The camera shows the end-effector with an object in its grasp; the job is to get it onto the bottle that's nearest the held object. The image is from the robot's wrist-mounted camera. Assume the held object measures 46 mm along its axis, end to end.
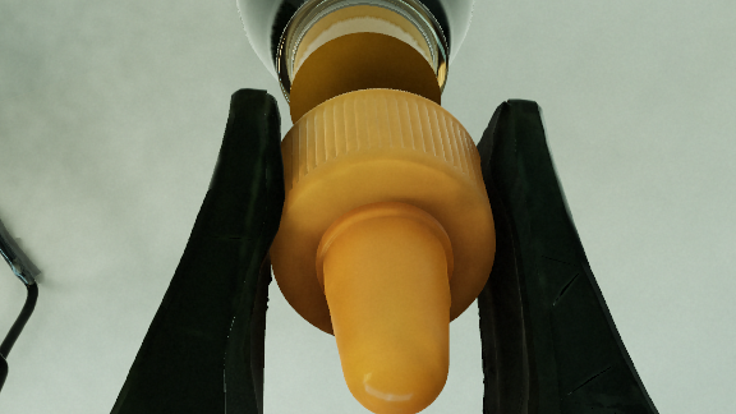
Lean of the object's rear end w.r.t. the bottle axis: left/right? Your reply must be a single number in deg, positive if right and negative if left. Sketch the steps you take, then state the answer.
Leading end at (376, 184)
30 mm back along its center line: (391, 306)
If it were straight, that would be at (386, 299)
The difference has a component of 4.0 px right
At about 8.26 px/mm, that's 4.0 / 8.26 = 0.5 mm
Its rear end leans asin(0.5 / 30) = 1° that way, so its leading end points left
Answer: 1
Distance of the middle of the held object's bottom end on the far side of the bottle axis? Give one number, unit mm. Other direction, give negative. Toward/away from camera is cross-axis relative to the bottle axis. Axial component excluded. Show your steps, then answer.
Leading end at (376, 184), bottle at (365, 104)
Gap along the axis ≈ 21.4 mm
Pushed straight on, it lands at (371, 126)
Its miss has a component of 22.0 px away from the camera
Scale that way ≈ 5.47 px/mm
Offset = 22.0 / 5.47 = 4.0 mm
Answer: 4.0
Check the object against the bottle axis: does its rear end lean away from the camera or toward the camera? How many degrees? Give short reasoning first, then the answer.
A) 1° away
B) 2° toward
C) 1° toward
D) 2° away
Leading end at (376, 184)
30 mm back along its center line: (391, 306)
If it were straight, that would be at (386, 299)
The difference has a component of 7.6 px away from the camera
At about 6.88 px/mm, that's 7.6 / 6.88 = 1.1 mm
Its rear end leans asin(1.1 / 30) = 2° that way, so its leading end points toward the camera
Answer: D
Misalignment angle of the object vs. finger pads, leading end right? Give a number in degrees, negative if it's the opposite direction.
-1
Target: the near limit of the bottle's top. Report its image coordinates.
(358, 31)
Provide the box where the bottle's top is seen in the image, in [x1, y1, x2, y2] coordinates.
[289, 31, 441, 172]
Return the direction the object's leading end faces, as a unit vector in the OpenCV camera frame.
[-0.07, -0.46, 0.88]
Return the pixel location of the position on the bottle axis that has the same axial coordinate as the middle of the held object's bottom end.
(369, 160)
